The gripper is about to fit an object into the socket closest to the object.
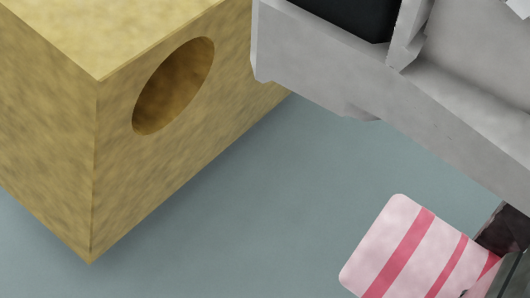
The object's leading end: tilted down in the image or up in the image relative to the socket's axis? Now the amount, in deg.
4° down

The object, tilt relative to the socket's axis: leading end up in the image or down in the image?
down

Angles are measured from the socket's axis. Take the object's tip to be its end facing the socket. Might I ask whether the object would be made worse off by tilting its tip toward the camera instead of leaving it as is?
Yes

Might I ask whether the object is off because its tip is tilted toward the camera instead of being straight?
Yes

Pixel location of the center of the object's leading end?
(365, 234)

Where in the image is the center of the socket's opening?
(174, 87)

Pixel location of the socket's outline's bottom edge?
(137, 134)

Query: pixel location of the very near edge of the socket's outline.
(154, 71)

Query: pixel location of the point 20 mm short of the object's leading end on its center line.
(424, 274)

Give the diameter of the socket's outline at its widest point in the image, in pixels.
120

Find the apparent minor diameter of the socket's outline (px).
47

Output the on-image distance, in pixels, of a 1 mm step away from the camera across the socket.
1.2

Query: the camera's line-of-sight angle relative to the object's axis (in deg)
90

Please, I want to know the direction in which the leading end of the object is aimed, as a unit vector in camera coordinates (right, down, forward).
[-0.81, -0.55, 0.19]

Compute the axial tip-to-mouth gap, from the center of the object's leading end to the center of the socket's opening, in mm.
75.7

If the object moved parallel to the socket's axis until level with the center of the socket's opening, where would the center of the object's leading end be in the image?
(175, 86)

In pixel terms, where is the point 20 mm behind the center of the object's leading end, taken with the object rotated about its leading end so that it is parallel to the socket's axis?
(421, 278)
